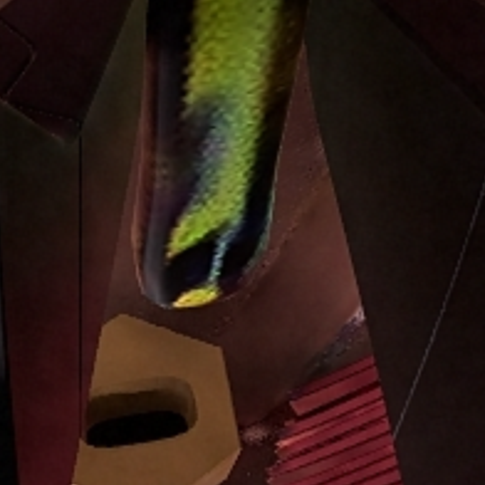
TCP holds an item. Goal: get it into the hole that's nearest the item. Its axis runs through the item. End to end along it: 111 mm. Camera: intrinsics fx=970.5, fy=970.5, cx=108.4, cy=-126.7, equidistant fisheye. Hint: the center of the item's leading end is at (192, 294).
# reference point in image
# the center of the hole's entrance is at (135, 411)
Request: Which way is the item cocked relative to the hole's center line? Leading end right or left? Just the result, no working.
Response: Left

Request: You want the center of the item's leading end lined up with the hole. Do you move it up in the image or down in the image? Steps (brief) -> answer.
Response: Leading end at (192, 294), hole at (135, 411)
Gap along the axis ≈ 23.2 mm
Pushed straight in, it lands at (187, 335)
Its miss has a component of 74.5 px up in the image
Scale that way ≈ 5.36 px/mm
Offset = 74.5 / 5.36 = 13.9 mm
Final answer: Down

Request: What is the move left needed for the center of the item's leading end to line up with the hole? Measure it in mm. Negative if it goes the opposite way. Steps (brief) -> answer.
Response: Leading end at (192, 294), hole at (135, 411)
Gap along the axis ≈ 23.2 mm
Pushed straight in, it lands at (187, 335)
Its miss has a component of 53.7 px right
Scale that way ≈ 5.78 px/mm
Offset = 53.7 / 5.78 = 9.3 mm
Final answer: 9.3

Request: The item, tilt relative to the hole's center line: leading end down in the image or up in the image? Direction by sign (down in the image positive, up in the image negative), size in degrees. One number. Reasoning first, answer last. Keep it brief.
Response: Leading end at (192, 294)
50 mm back along its center line: (221, 67)
If it were straight, that would be at (207, 149)
The difference has a component of 87.5 px up in the image
At about 7.46 px/mm, that's 87.5 / 7.46 = 11.7 mm
Its rear end leans asin(11.7 / 50) = 14° that way, so its leading end points down in the image
Final answer: 14
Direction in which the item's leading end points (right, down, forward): [-0.01, 0.84, 0.54]
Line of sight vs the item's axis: 33°
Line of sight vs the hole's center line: 12°
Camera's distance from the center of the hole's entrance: 17.4 cm
